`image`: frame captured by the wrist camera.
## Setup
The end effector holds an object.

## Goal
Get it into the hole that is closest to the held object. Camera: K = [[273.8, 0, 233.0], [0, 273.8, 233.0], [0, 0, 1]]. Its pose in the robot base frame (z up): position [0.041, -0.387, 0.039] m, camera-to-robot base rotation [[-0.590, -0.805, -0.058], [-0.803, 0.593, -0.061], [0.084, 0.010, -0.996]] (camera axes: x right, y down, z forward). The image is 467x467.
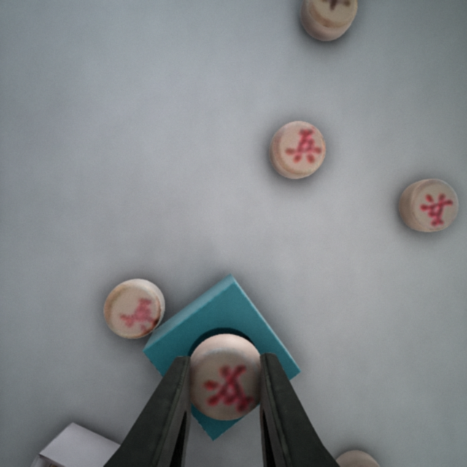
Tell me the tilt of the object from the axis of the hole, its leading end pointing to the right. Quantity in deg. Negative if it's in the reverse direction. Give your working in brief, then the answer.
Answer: Leading end at [226, 367]
10 mm back along its center line: [225, 385]
If it were straight, that would be at [227, 382]
The difference has a component of 2.7 px to the left
At about 3.14 px/mm, that's 2.7 / 3.14 = 0.9 mm
Its tail end leans asin(0.9 / 10) = 5° that way, so its leading end points to the right
Answer: 5
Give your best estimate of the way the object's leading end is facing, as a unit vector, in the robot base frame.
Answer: [0.03, -0.12, -0.99]
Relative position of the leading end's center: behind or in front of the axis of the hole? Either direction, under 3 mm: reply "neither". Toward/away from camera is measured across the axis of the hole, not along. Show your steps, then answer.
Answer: Leading end at [226, 367], hole at [222, 363]
Gap along the axis ≈ 16.5 mm
Pushed straight in, it lands at [223, 347]
Its miss has a component of 15.6 px toward the viewer
Scale that way ≈ 2.38 px/mm
Offset = 15.6 / 2.38 = 6.6 mm
Answer: In front
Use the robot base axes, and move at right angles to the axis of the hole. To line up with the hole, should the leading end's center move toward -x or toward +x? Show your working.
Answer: Move to the right ≈ -1.1 mm, along [-0.51, -0.86, 0.00]
Move away from the viewer ≈ 6.5 mm, along [-0.86, 0.51, 0.00]
x: -1.1 × -0.51 + 6.5 × -0.86 = -5.0 mm
Answer: -x
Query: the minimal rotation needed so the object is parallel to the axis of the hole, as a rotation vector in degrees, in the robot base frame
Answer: [7, 2, 0]
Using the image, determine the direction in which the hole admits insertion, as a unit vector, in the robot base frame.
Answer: [0.00, 0.00, -1.00]
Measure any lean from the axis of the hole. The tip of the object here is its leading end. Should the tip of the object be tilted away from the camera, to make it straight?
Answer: Yes
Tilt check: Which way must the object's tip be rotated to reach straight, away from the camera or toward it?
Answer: The tip must be rotated 5° away from the camera.
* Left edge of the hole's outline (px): [186, 368]
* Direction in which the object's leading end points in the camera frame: [-0.01, -0.10, 0.99]
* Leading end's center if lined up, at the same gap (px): [224, 385]
